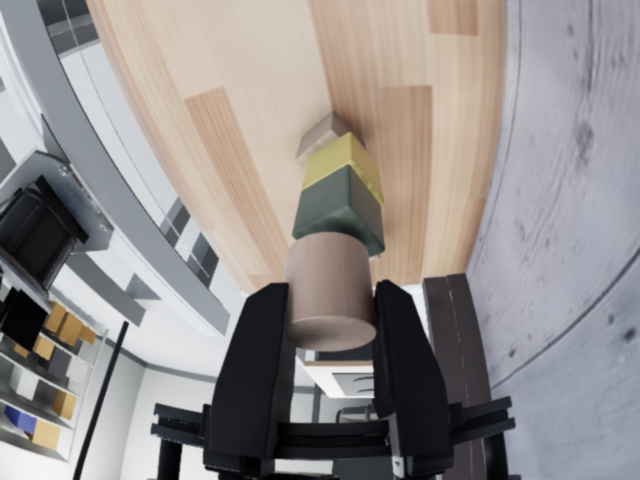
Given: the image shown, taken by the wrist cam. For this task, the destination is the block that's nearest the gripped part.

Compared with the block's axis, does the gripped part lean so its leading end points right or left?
left
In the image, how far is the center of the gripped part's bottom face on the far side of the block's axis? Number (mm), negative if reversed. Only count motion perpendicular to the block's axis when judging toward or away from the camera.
-3.5
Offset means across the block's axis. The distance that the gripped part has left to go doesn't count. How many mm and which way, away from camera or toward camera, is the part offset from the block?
3.5 mm toward the camera.
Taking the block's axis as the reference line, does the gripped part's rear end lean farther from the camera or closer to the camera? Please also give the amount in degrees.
farther, 1°
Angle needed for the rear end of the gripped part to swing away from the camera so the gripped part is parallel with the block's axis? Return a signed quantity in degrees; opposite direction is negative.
-1
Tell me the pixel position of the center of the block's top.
(339, 244)
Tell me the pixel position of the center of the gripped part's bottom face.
(327, 259)
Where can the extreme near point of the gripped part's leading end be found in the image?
(328, 231)
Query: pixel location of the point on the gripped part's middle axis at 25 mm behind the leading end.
(328, 326)
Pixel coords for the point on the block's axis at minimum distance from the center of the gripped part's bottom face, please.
(338, 266)
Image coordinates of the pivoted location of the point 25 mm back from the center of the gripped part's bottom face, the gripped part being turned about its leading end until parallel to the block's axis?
(322, 325)
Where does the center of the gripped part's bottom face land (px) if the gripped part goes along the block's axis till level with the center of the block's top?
(328, 238)
